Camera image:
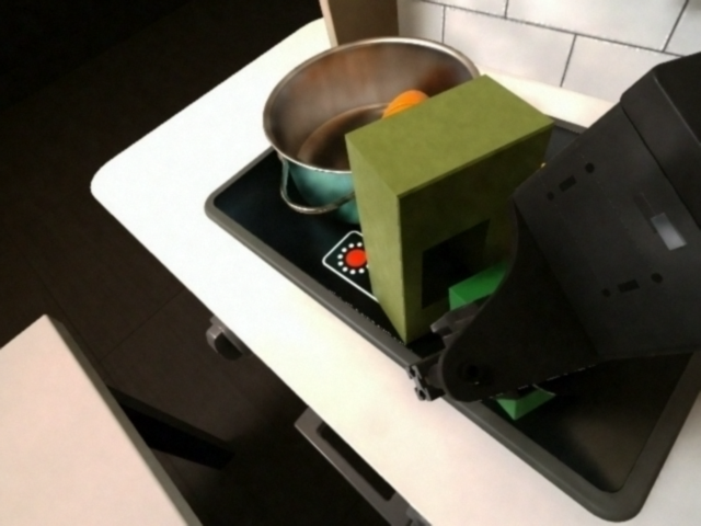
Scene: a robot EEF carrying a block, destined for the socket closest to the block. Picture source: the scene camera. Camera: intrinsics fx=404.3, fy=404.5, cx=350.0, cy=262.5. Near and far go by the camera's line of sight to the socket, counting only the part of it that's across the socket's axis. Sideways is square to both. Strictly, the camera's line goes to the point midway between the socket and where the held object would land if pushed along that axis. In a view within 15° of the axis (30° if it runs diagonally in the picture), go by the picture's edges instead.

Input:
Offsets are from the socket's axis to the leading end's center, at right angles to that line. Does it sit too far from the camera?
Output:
Yes.
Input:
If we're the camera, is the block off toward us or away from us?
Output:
away from us
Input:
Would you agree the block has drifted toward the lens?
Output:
No
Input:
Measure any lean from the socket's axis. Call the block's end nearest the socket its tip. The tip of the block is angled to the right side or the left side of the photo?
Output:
It is angled to the left side.
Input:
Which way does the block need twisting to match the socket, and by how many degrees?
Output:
Counterclockwise, 3°
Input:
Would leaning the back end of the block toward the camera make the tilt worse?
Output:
Yes
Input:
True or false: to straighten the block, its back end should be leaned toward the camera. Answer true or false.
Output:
false
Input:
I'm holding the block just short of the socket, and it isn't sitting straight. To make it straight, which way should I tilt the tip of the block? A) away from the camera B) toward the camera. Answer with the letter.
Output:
B
